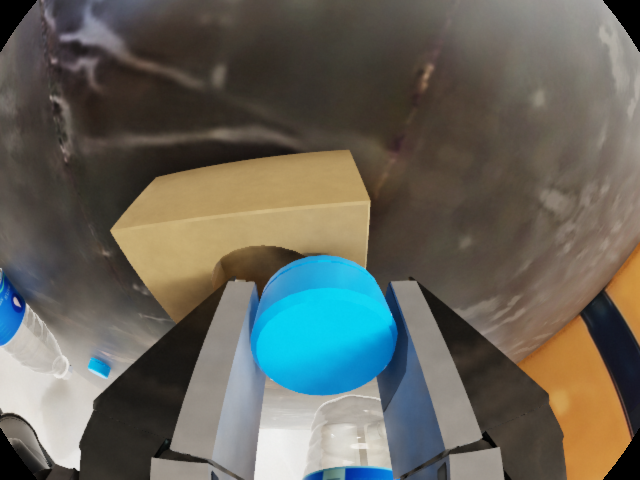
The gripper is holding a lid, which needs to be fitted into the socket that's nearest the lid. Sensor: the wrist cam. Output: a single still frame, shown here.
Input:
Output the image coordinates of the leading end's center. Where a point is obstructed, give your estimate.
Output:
(321,311)

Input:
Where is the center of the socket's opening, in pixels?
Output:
(269,290)

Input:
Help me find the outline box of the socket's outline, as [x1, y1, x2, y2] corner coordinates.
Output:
[211, 245, 328, 321]

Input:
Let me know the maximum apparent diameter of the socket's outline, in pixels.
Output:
118 px

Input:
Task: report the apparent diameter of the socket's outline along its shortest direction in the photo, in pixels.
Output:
74 px

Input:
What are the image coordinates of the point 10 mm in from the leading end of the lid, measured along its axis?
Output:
(324,338)

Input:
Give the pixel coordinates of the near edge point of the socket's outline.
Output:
(266,245)

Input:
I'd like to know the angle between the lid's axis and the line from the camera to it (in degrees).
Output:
35.5°

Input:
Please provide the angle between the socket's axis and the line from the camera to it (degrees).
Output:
51.9°

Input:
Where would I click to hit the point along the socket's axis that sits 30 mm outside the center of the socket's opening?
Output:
(260,403)

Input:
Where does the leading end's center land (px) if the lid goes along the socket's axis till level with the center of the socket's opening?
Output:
(320,288)

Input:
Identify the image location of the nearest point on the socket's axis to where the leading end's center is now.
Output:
(267,312)

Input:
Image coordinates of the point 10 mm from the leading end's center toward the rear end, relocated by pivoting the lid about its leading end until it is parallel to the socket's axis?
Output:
(324,347)

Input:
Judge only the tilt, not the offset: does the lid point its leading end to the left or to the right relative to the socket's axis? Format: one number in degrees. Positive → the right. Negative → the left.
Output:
+1.9

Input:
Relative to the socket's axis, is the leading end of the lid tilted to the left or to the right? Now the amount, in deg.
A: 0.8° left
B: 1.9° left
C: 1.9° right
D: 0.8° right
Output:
C

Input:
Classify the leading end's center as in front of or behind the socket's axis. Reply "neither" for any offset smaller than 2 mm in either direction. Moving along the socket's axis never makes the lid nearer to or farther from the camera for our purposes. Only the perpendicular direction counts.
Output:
neither

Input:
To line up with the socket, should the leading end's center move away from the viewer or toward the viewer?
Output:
away

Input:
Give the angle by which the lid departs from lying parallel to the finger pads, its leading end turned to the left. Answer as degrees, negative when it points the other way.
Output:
+1.2

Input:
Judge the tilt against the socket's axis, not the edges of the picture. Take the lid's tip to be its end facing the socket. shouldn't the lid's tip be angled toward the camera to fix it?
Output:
yes
